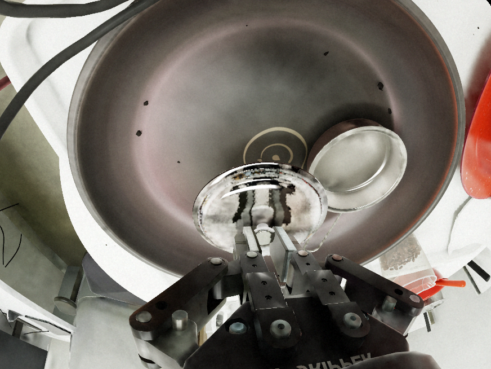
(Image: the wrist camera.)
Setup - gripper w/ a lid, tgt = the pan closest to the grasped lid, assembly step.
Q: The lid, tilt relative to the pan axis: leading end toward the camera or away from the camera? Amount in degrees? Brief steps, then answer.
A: Leading end at [261, 217]
10 mm back along its center line: [262, 228]
If it were straight, that would be at [262, 228]
The difference has a component of 0.3 px toward the camera
At about 0.87 px/mm, that's 0.3 / 0.87 = 0.3 mm
Its rear end leans asin(0.3 / 10) = 2° that way, so its leading end points away from the camera
Answer: Away, 2°
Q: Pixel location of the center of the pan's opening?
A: [286, 206]
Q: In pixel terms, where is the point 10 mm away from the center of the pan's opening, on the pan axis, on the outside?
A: [288, 217]
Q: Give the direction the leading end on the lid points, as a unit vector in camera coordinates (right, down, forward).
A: [0.05, -0.75, 0.66]
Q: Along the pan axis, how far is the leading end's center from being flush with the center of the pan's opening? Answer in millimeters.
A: 6.0 mm
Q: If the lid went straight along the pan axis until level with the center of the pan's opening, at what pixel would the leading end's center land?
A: [260, 210]
